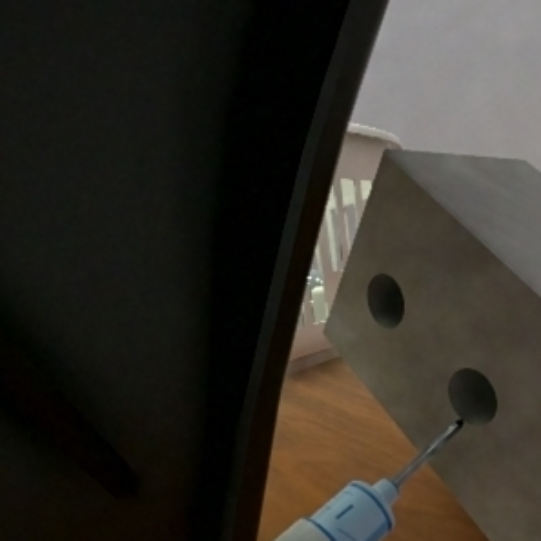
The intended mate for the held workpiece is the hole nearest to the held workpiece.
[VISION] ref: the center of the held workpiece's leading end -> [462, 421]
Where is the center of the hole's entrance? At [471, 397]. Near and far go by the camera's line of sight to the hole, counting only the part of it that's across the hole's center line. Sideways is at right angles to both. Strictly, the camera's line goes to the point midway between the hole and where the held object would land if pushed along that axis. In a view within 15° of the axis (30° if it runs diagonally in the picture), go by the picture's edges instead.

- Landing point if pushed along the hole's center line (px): [470, 416]

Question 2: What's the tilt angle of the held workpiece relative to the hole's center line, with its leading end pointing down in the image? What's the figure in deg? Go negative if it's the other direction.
-11

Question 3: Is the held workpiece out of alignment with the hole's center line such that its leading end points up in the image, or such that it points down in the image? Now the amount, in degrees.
Up, 11°
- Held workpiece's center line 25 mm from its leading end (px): [365, 511]

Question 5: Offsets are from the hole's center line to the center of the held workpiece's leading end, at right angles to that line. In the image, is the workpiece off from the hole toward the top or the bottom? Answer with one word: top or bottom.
bottom

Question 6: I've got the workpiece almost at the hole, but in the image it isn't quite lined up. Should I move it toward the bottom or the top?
top

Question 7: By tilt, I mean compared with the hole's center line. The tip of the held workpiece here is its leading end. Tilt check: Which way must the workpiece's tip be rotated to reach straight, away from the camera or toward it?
The tip must be rotated 6° away from the camera.

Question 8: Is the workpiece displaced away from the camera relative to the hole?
Yes

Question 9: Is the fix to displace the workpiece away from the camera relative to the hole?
No
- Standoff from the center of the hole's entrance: 2.5 mm
